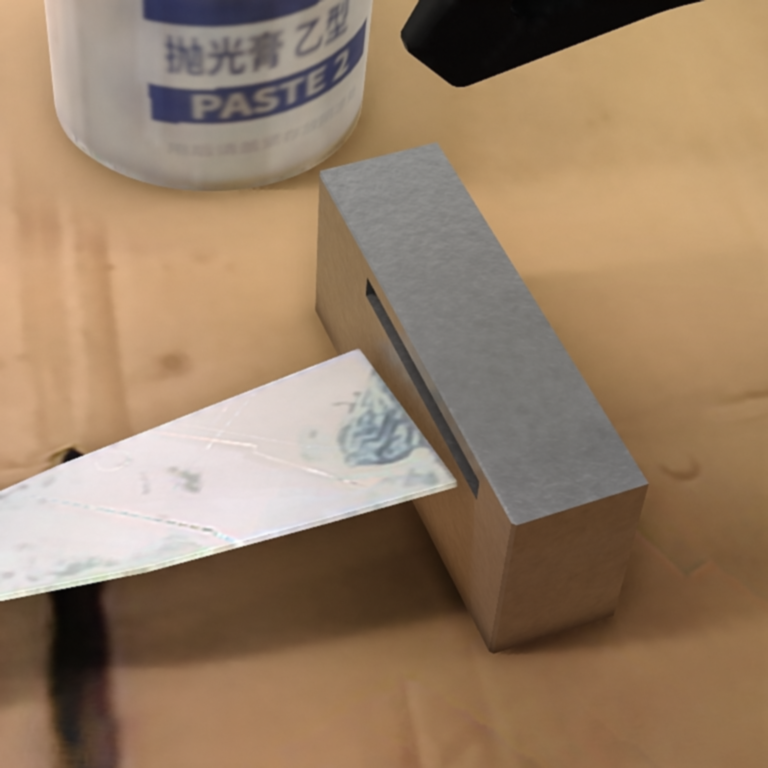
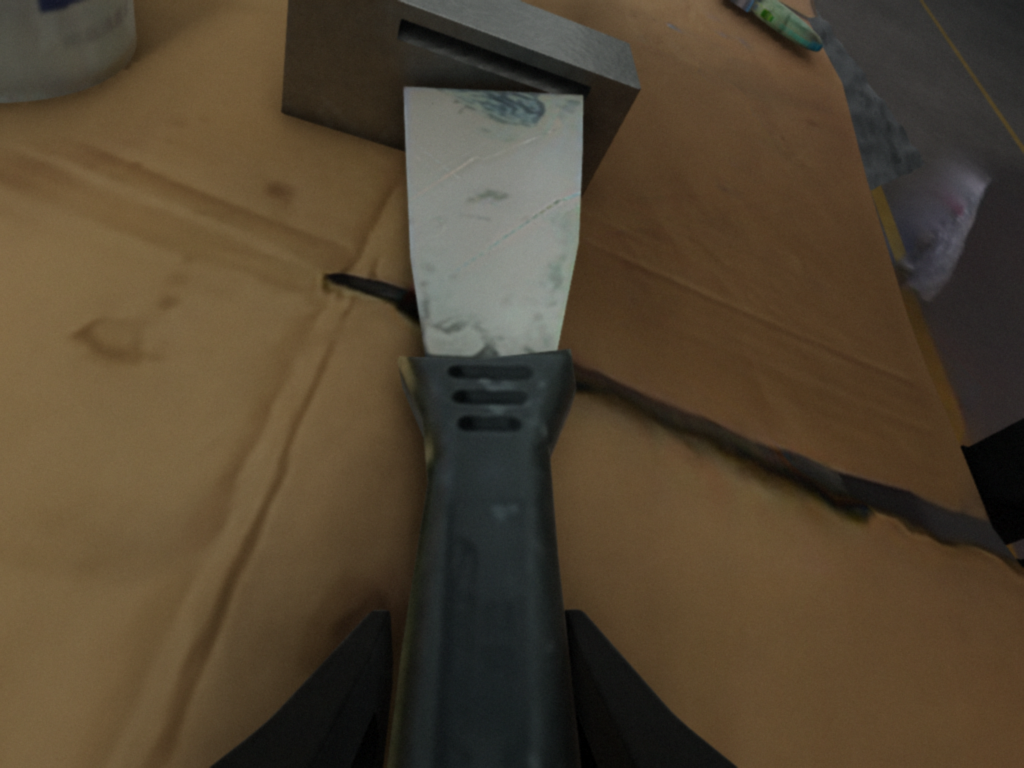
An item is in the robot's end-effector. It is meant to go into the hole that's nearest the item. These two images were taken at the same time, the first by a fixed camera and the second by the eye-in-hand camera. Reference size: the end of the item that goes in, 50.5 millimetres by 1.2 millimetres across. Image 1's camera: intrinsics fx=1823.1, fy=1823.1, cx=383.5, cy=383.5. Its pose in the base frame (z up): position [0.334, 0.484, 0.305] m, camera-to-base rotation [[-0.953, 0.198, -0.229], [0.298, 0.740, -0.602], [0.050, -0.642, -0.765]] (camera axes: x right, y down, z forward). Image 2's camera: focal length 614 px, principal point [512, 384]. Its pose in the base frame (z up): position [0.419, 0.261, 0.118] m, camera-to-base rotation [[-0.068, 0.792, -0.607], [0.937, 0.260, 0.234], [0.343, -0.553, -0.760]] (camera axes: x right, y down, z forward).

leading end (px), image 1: [406, 413]
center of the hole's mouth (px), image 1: [419, 384]
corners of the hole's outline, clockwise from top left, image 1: [367, 277], [479, 482], [476, 500], [365, 295]
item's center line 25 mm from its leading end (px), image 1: [286, 452]
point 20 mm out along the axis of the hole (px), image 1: [323, 411]
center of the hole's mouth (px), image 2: [497, 64]
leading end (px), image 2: [493, 92]
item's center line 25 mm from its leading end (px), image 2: [492, 147]
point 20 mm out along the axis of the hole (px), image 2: [497, 103]
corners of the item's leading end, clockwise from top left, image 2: [403, 86], [583, 94], [582, 98], [403, 90]
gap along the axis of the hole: 2.9 mm
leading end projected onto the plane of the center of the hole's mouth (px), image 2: [493, 86]
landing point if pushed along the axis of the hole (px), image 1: [419, 409]
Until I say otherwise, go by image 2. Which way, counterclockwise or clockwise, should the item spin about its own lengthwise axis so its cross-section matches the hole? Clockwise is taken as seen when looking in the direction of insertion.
clockwise
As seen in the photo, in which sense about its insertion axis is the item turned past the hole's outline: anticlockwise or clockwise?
anticlockwise
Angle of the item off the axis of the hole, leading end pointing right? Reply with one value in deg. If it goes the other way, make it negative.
0
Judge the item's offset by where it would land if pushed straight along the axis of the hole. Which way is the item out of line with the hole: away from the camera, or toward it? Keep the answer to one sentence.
It is out of line away from the camera.
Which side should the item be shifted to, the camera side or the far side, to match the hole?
The camera side, 6.4 mm.
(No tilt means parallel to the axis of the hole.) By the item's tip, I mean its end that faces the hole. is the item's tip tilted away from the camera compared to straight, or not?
no
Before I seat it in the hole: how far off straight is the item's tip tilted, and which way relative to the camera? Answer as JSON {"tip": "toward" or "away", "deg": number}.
{"tip": "toward", "deg": 3}
